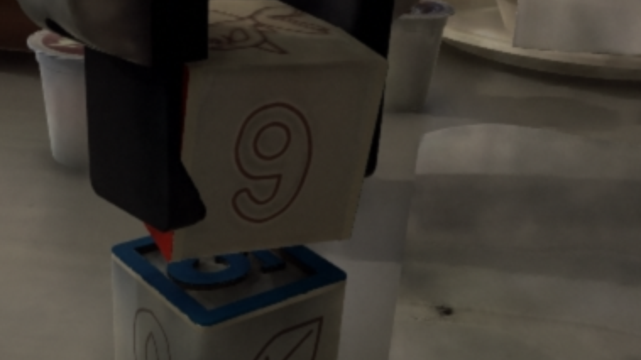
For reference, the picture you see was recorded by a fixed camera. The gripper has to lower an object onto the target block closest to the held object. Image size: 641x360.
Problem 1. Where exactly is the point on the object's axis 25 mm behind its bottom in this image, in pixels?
(244, 58)
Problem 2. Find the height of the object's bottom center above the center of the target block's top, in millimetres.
10 mm
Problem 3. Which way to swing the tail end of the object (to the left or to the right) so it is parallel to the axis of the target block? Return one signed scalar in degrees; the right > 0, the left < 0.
-4
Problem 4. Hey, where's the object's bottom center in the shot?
(225, 205)
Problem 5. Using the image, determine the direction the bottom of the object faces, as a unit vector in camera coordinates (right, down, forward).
[-0.11, 0.85, 0.52]
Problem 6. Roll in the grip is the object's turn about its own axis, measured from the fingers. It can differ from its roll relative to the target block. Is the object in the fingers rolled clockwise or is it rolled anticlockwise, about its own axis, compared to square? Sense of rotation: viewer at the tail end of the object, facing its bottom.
clockwise
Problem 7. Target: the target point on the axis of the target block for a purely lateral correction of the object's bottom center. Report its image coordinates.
(229, 204)
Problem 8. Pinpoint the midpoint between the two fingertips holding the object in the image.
(235, 186)
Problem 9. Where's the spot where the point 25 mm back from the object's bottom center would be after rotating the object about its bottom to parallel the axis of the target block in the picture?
(232, 54)
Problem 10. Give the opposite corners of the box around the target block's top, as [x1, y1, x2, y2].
[107, 207, 352, 326]
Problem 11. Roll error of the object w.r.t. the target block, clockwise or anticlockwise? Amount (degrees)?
clockwise, 12°
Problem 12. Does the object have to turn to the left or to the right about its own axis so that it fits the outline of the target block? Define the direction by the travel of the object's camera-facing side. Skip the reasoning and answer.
right
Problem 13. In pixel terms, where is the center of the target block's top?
(227, 259)
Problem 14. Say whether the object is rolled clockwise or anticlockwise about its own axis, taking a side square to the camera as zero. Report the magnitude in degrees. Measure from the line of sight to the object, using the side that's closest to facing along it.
anticlockwise, 26°
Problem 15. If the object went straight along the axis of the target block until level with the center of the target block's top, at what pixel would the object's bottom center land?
(223, 260)
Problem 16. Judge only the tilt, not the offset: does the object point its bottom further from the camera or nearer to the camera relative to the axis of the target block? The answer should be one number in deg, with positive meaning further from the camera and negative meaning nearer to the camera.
3
